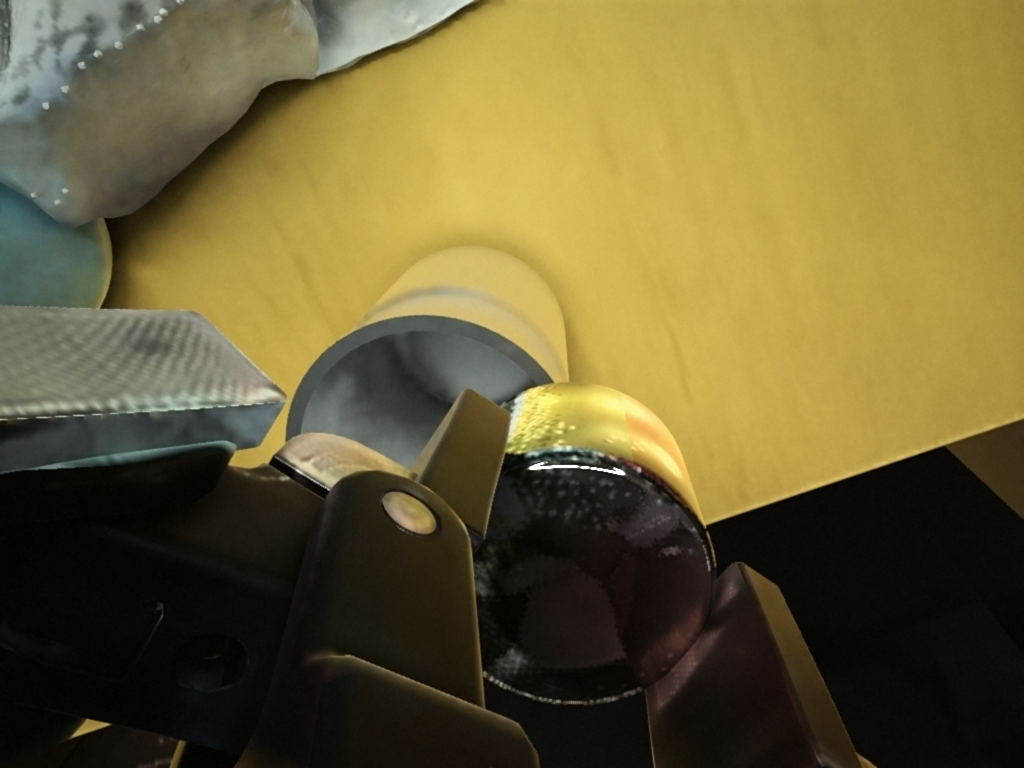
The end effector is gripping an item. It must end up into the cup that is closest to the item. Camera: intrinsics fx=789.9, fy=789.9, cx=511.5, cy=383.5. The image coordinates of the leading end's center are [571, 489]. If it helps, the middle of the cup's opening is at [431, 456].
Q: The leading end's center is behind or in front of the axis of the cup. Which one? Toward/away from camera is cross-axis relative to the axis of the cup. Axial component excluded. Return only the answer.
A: in front
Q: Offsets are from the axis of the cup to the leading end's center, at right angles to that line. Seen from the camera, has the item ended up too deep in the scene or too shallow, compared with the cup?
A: Too shallow
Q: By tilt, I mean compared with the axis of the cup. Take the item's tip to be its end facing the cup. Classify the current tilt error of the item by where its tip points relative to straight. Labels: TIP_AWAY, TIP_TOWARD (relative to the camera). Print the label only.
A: TIP_AWAY
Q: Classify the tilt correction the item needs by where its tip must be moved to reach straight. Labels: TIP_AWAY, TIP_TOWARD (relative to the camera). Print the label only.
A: TIP_TOWARD
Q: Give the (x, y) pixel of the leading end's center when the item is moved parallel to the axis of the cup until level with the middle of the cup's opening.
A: [569, 431]
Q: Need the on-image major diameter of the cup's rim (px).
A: 264
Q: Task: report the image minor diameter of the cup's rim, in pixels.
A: 234
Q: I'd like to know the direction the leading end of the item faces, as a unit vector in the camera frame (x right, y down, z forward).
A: [0.07, -0.27, 0.96]
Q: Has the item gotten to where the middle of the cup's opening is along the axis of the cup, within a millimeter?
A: no
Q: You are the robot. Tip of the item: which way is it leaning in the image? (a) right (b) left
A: a
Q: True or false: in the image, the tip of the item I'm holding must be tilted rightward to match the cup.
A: False
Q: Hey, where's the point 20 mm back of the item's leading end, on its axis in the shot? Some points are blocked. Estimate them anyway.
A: [571, 547]
